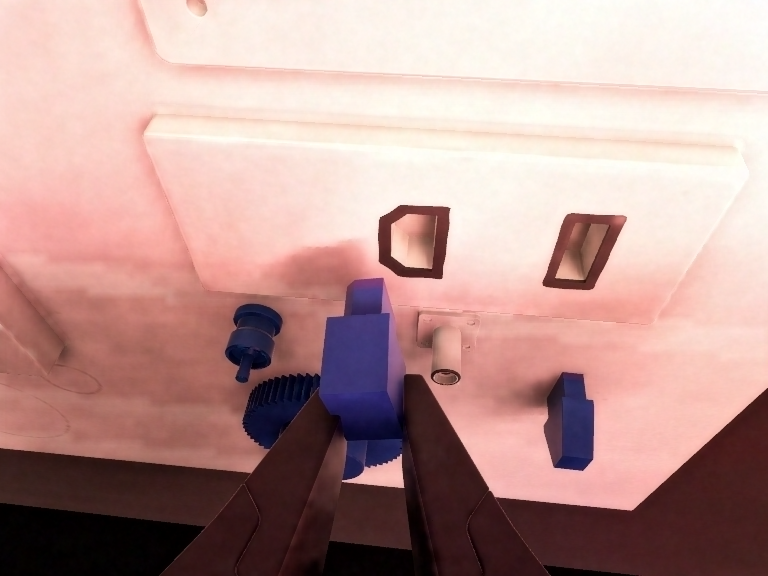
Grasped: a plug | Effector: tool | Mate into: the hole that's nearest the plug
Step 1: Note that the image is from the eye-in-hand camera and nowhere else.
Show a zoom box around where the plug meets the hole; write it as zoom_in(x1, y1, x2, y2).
zoom_in(270, 150, 550, 430)
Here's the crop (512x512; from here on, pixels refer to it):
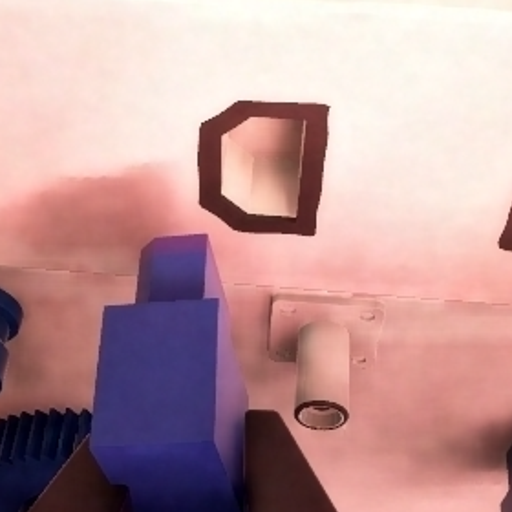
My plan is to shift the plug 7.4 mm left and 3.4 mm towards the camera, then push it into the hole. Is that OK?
Not yet. That move goes the wrong way. Tilt the plug's rear end 3.8° left, pivoting on its leading end. Move the plug 7.4 mm right and 3.4 mm towards the camera. Then slide it straight in.
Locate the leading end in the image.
[186, 279]
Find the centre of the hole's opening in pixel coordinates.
[260, 171]
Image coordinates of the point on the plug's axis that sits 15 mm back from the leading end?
[179, 391]
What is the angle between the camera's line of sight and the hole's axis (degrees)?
46.8
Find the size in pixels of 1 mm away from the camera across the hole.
5.5
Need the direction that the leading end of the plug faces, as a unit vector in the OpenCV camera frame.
[0.03, -0.80, 0.60]
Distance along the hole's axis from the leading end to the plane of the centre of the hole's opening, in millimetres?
15.4 mm
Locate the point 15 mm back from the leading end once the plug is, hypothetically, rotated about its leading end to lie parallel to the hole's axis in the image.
[170, 389]
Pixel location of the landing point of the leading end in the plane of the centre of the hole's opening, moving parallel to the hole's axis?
[199, 183]
